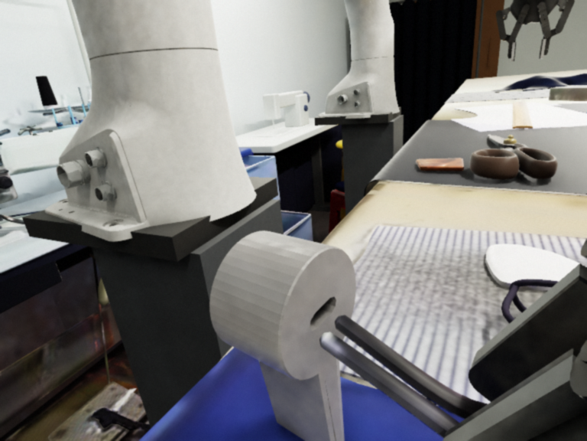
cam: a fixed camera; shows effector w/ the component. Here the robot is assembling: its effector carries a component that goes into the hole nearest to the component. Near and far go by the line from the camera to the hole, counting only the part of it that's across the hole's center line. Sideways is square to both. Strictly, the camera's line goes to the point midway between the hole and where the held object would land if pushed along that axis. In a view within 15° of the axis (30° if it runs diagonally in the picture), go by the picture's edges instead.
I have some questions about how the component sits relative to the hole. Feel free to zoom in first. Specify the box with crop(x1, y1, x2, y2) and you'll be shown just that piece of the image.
crop(250, 151, 540, 441)
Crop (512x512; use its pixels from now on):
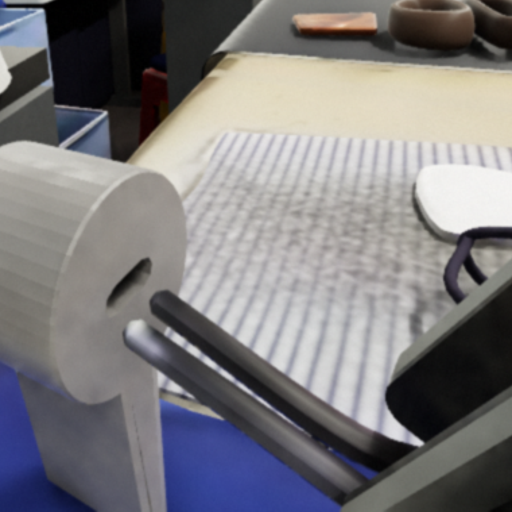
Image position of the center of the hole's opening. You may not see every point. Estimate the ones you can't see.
(129, 286)
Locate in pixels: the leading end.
(139, 311)
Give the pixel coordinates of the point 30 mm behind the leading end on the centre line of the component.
(330, 454)
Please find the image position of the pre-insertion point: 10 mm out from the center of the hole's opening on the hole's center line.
(186, 307)
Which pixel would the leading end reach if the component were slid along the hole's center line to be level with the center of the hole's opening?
(114, 300)
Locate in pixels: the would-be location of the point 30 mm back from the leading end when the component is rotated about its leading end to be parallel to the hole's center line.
(351, 394)
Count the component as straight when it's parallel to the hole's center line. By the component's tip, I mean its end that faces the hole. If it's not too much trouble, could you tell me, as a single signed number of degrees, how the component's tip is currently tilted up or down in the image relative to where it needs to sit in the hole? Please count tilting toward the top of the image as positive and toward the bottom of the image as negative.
+15.3°
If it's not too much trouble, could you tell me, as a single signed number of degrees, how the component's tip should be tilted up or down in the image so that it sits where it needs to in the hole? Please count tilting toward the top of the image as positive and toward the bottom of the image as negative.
-15.3°
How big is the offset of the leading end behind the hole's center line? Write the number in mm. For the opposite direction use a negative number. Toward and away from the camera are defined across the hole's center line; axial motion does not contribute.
-3
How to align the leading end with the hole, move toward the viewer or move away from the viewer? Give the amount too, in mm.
away, 3 mm
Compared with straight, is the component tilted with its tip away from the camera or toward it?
It's tilted with its tip toward the camera.
